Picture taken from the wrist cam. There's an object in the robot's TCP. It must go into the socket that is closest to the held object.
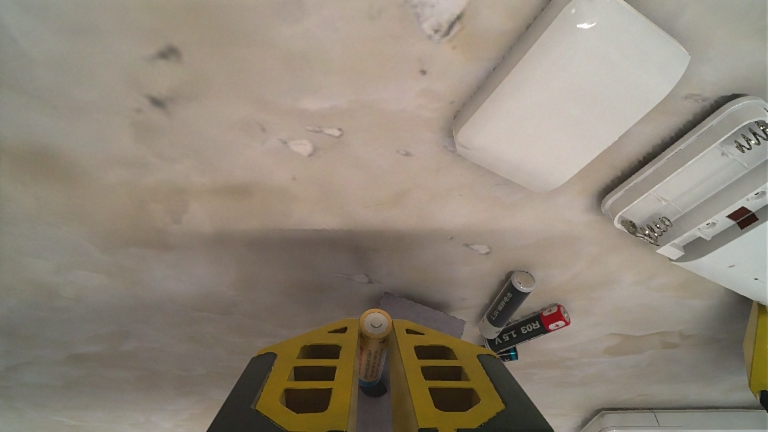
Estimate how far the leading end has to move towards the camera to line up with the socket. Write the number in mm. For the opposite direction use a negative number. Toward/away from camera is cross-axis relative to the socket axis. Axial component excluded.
+0.5
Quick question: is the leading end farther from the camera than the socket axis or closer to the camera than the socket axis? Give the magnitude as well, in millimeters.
Farther, 0.5 mm
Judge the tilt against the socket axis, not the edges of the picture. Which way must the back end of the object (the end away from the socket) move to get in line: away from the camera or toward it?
Away from the camera
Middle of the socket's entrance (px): (374, 381)
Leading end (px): (367, 374)
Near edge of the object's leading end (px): (365, 387)
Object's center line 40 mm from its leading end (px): (375, 326)
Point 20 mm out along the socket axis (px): (378, 357)
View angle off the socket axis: 23 degrees
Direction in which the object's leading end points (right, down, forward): [-0.09, 0.63, 0.77]
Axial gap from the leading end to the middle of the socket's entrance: 4.2 mm
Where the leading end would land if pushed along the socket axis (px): (366, 378)
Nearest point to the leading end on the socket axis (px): (375, 376)
